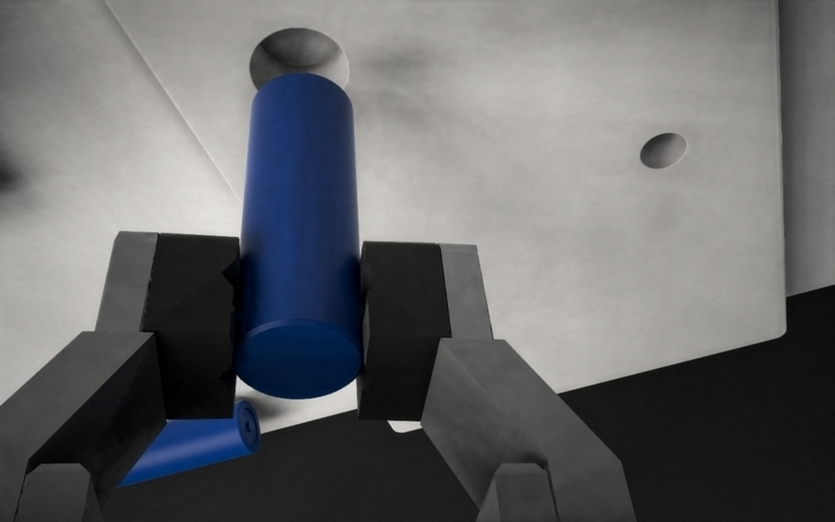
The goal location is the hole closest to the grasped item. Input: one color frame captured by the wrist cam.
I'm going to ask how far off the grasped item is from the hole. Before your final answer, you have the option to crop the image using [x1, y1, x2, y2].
[10, 0, 510, 500]
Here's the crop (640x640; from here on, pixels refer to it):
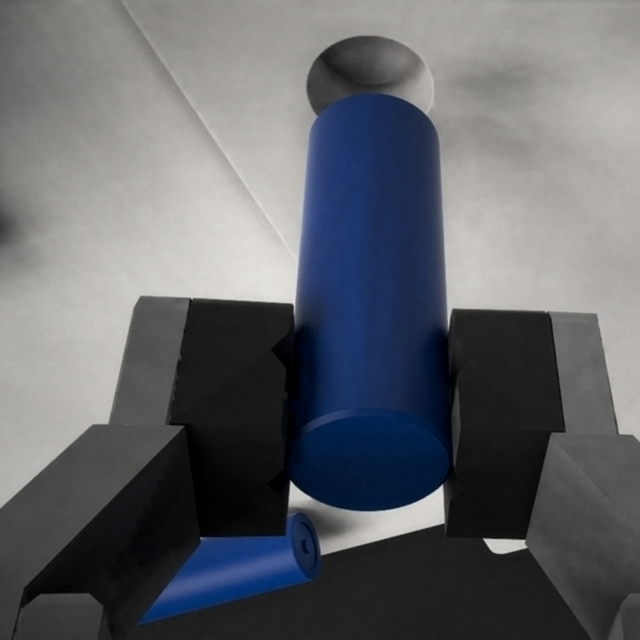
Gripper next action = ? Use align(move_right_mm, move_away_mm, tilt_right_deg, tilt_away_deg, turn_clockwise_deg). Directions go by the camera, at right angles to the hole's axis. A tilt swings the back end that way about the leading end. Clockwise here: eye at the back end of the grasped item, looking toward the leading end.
align(-0.5, 3.3, 0, 0, 0)
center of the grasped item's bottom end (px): (374,145)
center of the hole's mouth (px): (370,90)
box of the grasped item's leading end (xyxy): [308, 90, 439, 195]
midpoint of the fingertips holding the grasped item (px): (371,337)
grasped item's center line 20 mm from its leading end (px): (372,255)
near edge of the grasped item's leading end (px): (374,90)
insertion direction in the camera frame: [-0.09, -0.73, 0.68]
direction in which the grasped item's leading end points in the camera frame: [-0.08, -0.73, 0.68]
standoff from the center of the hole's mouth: 16.1 mm
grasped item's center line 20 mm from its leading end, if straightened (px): (374,255)
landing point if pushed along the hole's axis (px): (374,70)
